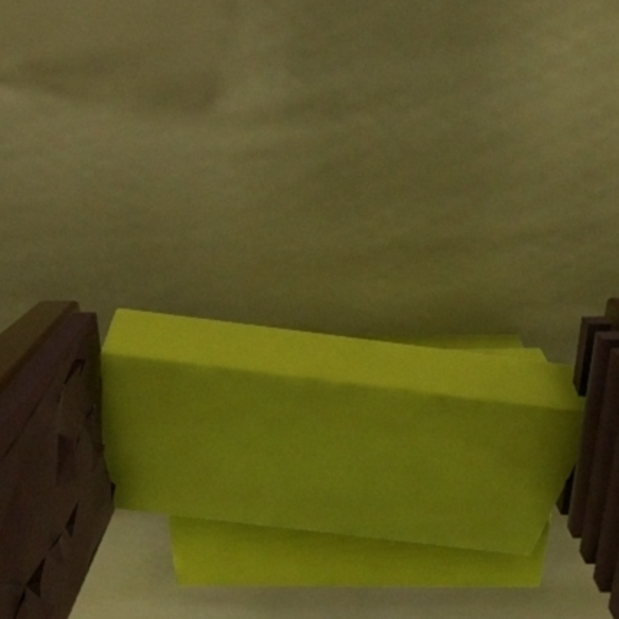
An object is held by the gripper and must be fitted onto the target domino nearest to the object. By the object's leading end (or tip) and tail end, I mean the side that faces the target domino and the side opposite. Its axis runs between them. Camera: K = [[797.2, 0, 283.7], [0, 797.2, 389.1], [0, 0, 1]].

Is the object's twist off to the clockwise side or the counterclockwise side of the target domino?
clockwise

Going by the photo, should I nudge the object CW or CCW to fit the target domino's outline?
Nudge it 9.5° CCW.

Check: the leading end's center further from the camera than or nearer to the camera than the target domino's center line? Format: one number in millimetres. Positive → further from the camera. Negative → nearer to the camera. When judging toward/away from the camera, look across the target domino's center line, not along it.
-17.6

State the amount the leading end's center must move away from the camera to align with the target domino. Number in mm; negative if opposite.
+17.6

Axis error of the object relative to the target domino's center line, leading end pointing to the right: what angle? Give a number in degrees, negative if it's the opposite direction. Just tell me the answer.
+0.4

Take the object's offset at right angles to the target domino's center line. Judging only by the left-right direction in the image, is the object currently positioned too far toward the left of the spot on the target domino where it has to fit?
Yes

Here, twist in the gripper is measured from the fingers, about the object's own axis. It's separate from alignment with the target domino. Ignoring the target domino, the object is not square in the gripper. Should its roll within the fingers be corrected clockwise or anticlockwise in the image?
Anticlockwise

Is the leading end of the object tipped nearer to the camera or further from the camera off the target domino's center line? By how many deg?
8.8° nearer

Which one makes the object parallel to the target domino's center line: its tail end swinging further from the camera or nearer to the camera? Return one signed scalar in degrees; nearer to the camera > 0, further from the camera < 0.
+8.8

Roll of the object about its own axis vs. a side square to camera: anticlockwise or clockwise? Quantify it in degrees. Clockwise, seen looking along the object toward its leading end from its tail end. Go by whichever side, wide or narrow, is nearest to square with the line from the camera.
10.7° clockwise
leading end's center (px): (334, 414)
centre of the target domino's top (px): (357, 524)
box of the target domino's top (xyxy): [156, 451, 565, 590]
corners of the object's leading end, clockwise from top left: (116, 306), (581, 364), (517, 505), (116, 458)
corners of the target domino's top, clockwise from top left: (156, 453), (565, 451), (541, 590), (174, 588)
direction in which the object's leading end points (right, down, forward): [0.03, -0.62, 0.78]
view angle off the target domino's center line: 39.5°
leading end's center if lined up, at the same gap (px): (358, 544)
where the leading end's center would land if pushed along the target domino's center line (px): (334, 397)
